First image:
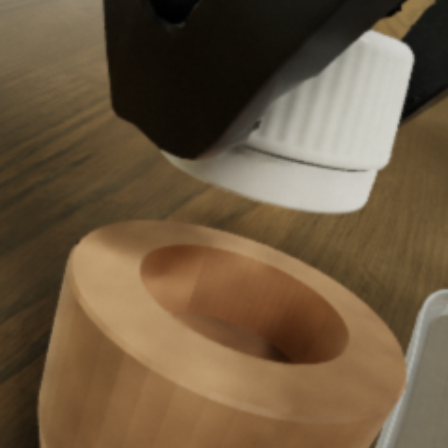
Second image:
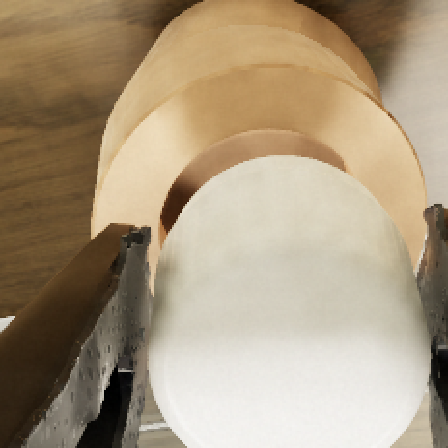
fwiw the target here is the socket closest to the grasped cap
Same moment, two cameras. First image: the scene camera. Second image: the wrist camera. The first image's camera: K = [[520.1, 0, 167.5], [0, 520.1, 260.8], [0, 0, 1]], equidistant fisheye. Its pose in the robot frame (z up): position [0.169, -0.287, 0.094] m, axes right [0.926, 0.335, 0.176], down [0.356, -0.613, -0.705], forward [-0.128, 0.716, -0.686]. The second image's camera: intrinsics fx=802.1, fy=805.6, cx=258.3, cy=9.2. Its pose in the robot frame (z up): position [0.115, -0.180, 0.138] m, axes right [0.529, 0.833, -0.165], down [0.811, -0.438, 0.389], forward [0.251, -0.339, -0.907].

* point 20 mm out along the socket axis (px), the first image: (298, 163)

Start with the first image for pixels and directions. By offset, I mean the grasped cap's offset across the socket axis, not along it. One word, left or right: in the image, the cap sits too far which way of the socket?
left
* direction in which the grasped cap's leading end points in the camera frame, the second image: [-0.01, -0.22, 0.98]
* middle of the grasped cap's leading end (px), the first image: (264, 167)

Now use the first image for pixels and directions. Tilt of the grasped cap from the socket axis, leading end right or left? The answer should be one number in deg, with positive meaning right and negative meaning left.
+4
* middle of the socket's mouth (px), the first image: (247, 296)
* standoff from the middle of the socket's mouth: 17.6 mm

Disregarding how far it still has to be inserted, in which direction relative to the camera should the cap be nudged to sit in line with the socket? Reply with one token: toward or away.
toward

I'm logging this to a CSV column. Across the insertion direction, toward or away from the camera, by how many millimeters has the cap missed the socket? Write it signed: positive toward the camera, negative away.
-2.2
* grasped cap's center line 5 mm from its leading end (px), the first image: (273, 132)
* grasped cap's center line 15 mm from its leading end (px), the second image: (287, 333)
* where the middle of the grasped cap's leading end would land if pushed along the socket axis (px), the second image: (262, 200)

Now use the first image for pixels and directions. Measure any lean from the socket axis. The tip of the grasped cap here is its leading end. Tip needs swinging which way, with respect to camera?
Toward the camera.

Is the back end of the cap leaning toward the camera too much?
Yes
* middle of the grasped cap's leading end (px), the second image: (282, 261)
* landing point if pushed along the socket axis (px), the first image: (222, 280)
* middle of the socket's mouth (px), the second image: (264, 229)
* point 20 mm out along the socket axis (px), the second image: (288, 305)

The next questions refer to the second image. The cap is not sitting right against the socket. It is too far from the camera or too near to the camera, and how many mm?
Too near to the camera, by 4.6 mm.

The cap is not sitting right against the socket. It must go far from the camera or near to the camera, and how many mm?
Far from the camera, by 4.6 mm.
